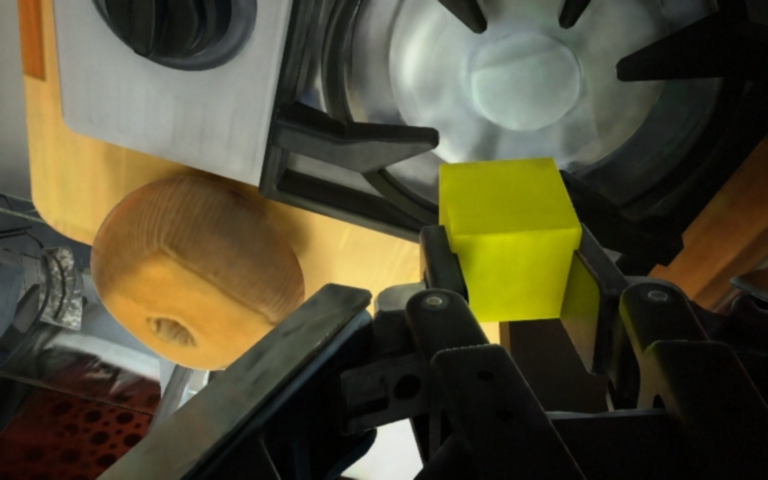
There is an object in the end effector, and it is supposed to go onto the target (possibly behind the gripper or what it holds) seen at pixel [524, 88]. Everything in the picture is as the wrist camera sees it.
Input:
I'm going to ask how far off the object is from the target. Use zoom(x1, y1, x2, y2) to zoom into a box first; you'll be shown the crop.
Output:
zoom(310, 0, 700, 390)
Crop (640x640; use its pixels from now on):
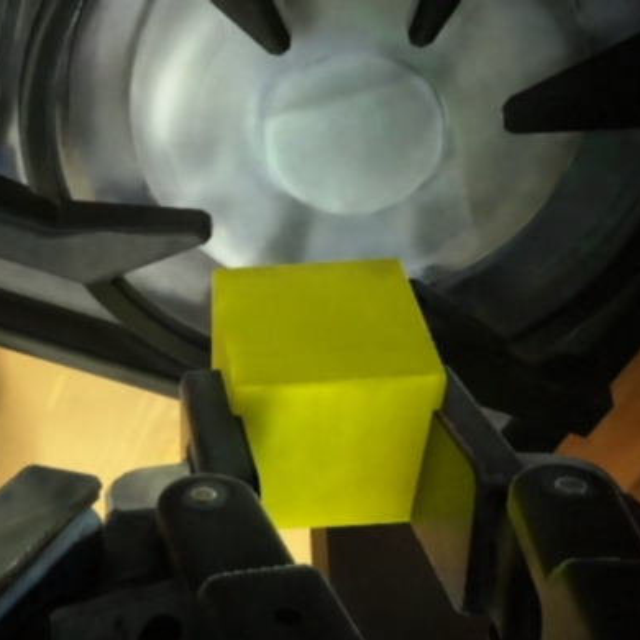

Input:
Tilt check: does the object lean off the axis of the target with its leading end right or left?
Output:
Left

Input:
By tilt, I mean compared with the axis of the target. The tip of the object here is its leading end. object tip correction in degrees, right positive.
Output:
10

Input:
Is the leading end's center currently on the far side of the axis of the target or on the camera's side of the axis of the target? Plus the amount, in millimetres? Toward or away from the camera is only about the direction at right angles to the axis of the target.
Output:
Far side, 16.7 mm

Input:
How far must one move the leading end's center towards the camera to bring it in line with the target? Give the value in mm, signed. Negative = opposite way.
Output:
16.7

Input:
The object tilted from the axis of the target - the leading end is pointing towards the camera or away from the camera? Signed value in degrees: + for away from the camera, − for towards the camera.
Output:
1

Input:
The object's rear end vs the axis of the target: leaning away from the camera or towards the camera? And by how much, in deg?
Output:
Towards, 1°

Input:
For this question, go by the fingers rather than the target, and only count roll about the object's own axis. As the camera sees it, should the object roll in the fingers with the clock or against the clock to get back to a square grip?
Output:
with the clock

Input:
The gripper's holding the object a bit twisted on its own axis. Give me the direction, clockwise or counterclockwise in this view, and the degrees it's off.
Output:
Counterclockwise, 2°

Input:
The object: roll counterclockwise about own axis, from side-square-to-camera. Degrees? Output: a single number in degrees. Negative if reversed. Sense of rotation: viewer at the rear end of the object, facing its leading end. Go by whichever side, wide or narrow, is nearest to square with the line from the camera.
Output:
-14
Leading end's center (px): (300, 335)
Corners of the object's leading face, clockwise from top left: (211, 267), (399, 255), (380, 396), (211, 407)
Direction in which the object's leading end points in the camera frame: [-0.04, -0.66, 0.75]
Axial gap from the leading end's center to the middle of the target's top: 30.6 mm
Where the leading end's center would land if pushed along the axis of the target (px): (302, 227)
